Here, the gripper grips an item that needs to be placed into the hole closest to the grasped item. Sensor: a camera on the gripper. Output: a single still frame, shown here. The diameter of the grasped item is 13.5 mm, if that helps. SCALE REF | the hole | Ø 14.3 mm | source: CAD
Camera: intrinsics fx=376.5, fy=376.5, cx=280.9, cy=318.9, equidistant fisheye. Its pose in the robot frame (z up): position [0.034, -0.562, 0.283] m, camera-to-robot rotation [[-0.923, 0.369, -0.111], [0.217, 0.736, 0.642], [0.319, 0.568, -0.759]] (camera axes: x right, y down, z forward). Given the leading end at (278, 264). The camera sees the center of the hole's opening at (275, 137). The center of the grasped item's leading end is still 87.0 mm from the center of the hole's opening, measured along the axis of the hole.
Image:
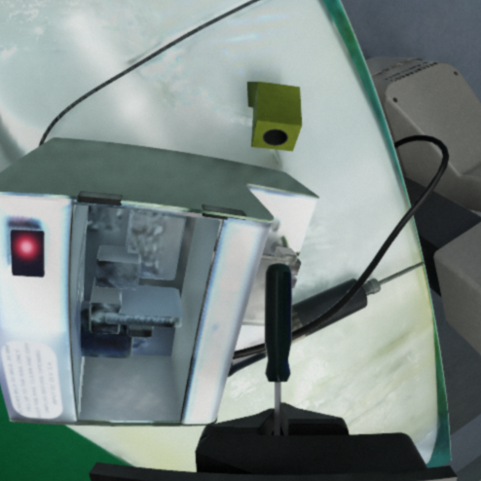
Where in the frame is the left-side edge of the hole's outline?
(263, 137)

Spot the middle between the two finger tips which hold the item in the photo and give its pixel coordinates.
(277, 416)

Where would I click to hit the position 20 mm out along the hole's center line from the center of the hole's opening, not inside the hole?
(275, 161)

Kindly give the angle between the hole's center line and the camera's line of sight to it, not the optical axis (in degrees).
47.6°

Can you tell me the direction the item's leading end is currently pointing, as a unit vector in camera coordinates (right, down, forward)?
[0.00, -1.00, 0.08]

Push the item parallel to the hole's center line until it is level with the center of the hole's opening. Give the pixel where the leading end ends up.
(278, 137)

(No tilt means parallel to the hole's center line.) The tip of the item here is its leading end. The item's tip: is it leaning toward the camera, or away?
toward

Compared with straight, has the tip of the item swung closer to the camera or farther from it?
closer

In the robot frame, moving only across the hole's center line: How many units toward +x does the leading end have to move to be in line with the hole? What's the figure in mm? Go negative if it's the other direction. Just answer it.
1.6

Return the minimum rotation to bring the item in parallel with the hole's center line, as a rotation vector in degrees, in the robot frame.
[10, -3, -3]

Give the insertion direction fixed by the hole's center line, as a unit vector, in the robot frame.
[-0.38, -0.55, -0.74]

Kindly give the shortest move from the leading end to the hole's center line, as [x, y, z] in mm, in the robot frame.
[1.6, -0.5, -0.4]
